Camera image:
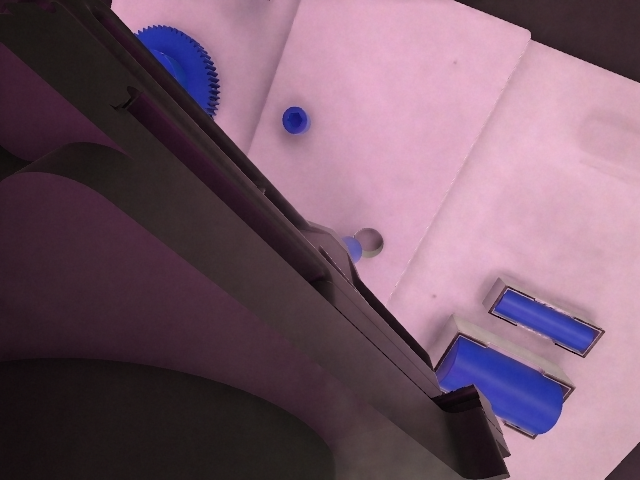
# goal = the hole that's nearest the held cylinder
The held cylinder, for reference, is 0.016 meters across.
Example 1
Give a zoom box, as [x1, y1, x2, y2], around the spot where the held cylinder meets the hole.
[290, 170, 410, 290]
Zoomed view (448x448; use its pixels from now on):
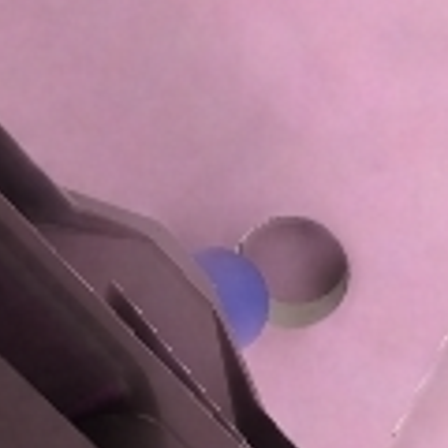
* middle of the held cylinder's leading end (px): (216, 301)
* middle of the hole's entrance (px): (290, 273)
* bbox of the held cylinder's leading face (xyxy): [165, 246, 270, 355]
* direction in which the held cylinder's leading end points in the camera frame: [0.36, -0.07, 0.93]
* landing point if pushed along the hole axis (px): (220, 293)
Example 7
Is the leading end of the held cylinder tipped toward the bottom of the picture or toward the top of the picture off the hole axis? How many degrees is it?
Hard to tell from this view: probably between 20.0 degrees up and 14.0 degrees down. I'd look again from closer, or from another side.
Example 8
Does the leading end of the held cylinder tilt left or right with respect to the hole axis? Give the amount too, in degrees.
Unclear from this view: probably between 6.0 degrees right and 40.0 degrees right. I'd look again from closer, or from another side.
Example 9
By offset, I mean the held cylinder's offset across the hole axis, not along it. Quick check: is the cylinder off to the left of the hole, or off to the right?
It's off to the left.
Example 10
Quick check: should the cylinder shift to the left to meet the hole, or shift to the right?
It should shift to the right.
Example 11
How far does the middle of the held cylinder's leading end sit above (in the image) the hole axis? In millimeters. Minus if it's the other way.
-3.5
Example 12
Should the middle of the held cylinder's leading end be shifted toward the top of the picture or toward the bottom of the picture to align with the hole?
up
